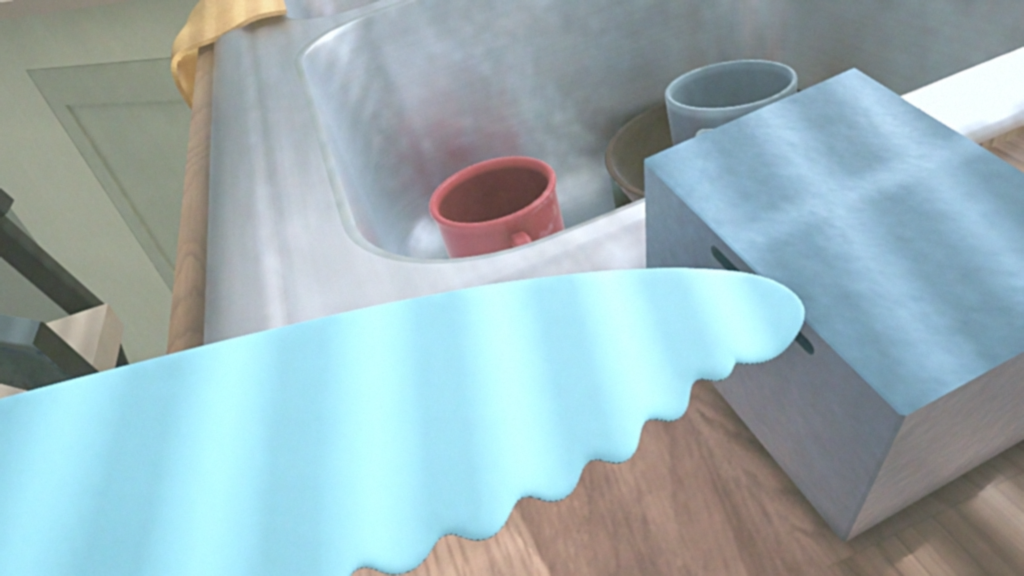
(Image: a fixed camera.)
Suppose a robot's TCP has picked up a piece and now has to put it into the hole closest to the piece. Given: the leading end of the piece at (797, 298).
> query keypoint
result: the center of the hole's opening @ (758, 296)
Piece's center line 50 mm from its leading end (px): (514, 367)
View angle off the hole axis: 63°
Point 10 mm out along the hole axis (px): (714, 318)
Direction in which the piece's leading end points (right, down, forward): [0.93, -0.19, 0.32]
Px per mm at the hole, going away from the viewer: 2.5
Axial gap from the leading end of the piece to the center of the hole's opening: 3.3 mm
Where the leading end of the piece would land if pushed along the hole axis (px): (814, 290)
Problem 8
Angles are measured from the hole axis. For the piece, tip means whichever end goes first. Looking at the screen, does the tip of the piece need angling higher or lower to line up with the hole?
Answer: Higher
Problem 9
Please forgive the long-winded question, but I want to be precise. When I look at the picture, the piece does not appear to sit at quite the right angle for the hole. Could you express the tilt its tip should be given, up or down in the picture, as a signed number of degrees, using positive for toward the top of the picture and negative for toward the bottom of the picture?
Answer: +10°
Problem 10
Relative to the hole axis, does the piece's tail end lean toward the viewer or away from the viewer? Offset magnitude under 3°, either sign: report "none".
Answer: Toward
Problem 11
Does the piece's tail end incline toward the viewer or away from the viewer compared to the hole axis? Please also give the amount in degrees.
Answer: Toward, 11°
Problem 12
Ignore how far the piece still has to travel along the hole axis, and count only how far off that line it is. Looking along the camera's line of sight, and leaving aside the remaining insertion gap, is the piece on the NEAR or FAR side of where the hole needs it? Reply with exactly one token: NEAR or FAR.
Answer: NEAR
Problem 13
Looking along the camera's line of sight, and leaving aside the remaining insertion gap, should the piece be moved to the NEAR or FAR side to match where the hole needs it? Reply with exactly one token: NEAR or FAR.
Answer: FAR
